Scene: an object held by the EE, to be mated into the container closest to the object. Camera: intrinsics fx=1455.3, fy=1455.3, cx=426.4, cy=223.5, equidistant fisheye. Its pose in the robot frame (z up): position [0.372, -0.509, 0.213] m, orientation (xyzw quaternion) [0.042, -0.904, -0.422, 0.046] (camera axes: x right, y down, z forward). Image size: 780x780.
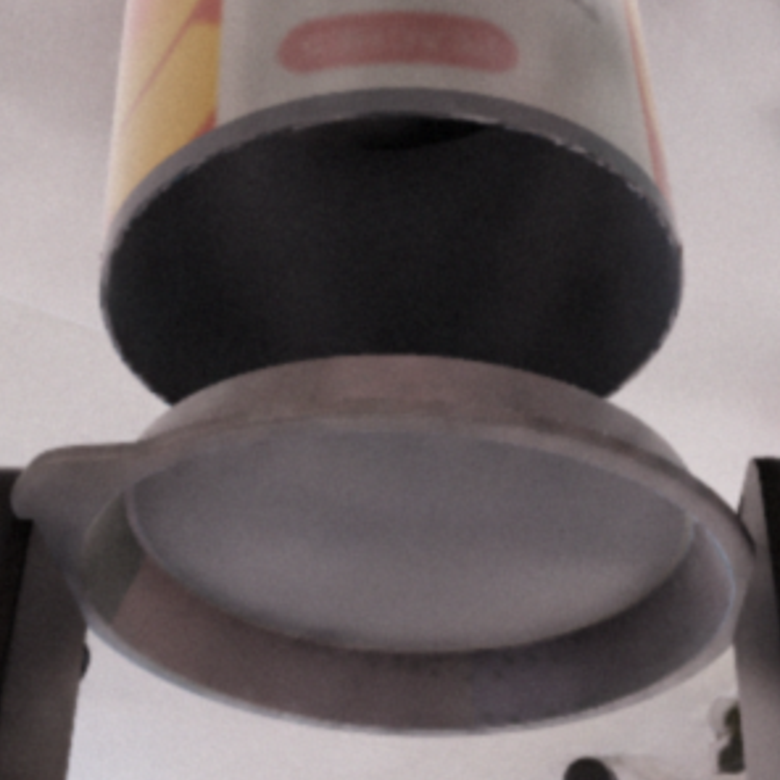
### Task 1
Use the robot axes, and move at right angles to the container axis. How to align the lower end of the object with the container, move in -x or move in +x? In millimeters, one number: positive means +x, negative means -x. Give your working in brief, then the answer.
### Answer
Move right ≈ -0.5 mm, along [-0.99, -0.12, 0.00]
Move away from the camera ≈ 0.1 mm, along [-0.12, 0.99, 0.00]
x: -0.5 × -0.99 + 0.1 × -0.12 = 0.5 mm
Final answer: 0.5
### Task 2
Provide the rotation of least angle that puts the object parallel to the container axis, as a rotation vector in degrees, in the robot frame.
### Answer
[-1, -5, 0]
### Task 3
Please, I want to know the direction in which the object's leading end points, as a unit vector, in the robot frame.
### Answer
[-0.09, 0.02, -1.00]
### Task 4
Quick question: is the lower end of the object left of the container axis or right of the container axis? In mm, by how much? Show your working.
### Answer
Leading end at x=408, y=524, container at x=393, y=315
Gap along the axis ≈ 25.2 mm
Pushed straight in, it lands at x=398, y=314
Its miss has a component of 5.2 px right
Scale that way ≈ 9.42 px/mm
Offset = 5.2 / 9.42 = 0.6 mm
Final answer: right, 0.6 mm
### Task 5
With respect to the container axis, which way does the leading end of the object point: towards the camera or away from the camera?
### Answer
away
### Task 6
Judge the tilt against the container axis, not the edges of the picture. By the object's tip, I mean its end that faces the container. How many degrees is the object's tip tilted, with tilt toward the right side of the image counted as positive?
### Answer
5°
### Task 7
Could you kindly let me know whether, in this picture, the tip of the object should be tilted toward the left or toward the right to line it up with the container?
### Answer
The tip should be tilted toward the left.
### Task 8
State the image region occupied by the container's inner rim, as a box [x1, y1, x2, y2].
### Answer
[110, 118, 675, 459]
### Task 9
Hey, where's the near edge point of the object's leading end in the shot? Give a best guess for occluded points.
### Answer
x=401, y=349
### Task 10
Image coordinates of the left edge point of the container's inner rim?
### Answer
x=110, y=326
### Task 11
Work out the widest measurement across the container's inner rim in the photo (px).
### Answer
567 px
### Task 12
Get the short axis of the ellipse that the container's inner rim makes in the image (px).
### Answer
340 px
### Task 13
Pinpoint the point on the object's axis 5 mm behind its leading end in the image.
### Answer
x=406, y=570
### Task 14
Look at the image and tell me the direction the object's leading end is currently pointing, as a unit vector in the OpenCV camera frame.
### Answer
[0.04, -0.75, 0.66]
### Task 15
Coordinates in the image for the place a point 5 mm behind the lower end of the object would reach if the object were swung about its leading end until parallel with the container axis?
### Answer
x=410, y=570
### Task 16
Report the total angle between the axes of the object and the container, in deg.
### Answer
5°
